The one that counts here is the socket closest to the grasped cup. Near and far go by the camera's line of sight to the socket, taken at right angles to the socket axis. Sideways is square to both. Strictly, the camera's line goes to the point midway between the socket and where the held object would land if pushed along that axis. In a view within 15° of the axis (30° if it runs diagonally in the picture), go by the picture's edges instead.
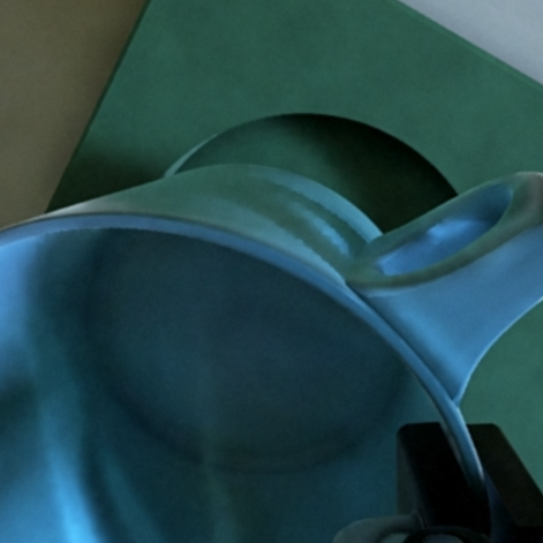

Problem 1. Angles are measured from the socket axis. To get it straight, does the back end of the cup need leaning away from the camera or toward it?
Toward the camera

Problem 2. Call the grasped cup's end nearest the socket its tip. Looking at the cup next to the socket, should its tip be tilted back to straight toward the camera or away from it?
Its tip should be tilted back away from the camera.

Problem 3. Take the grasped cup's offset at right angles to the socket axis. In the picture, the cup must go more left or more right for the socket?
More right

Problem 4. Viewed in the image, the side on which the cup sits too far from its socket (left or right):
Left

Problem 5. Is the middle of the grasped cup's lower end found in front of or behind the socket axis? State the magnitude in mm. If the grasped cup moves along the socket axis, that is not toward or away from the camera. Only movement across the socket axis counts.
behind, 4.0 mm

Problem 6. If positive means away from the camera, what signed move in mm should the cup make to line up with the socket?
-4.0 mm

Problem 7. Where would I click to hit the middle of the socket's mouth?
[296, 303]

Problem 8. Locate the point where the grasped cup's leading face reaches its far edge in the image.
[181, 436]

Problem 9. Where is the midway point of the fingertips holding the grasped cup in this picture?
[444, 480]

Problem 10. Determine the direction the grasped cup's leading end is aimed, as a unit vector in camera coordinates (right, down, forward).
[0.27, -0.54, 0.80]

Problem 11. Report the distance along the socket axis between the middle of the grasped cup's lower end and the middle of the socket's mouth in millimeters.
15.3 mm

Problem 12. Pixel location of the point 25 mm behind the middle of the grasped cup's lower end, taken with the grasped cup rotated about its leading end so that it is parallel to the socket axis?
[224, 356]

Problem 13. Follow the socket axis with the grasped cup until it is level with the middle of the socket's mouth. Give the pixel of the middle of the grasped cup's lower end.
[258, 303]
